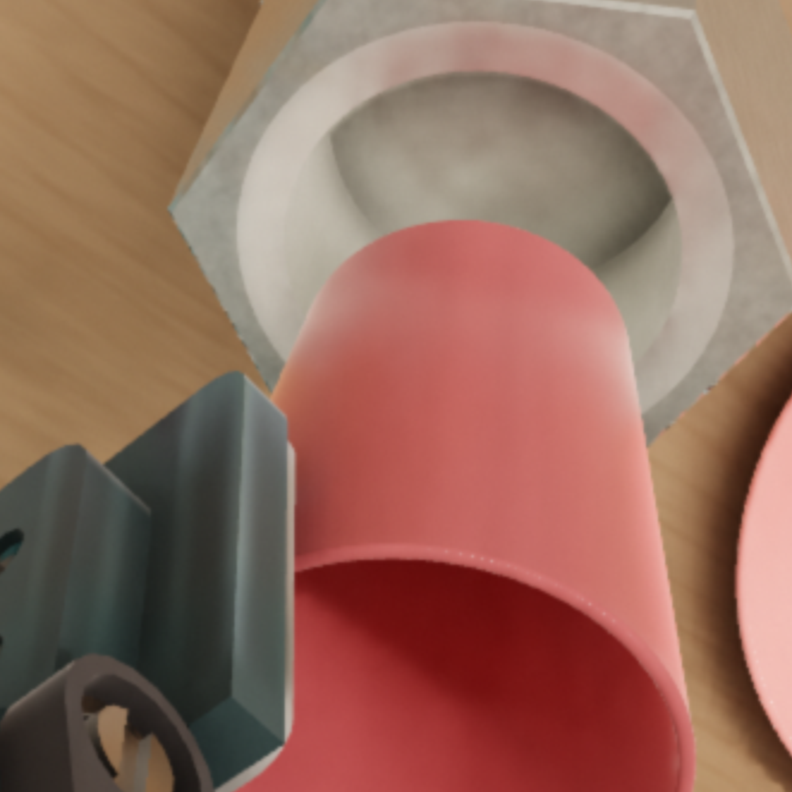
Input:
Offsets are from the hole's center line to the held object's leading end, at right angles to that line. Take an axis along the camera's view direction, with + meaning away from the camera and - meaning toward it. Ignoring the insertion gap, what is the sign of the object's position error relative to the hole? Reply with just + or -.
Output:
+
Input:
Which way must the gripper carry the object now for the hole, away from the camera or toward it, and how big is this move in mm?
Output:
Toward the camera, 7 mm.
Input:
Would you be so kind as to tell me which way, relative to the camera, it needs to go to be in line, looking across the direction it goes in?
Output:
Toward the camera
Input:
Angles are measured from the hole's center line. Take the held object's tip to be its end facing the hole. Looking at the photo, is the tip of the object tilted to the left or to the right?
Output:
To the left.
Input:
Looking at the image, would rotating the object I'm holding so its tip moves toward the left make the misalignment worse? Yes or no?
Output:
Yes
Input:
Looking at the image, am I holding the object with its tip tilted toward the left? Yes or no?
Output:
Yes
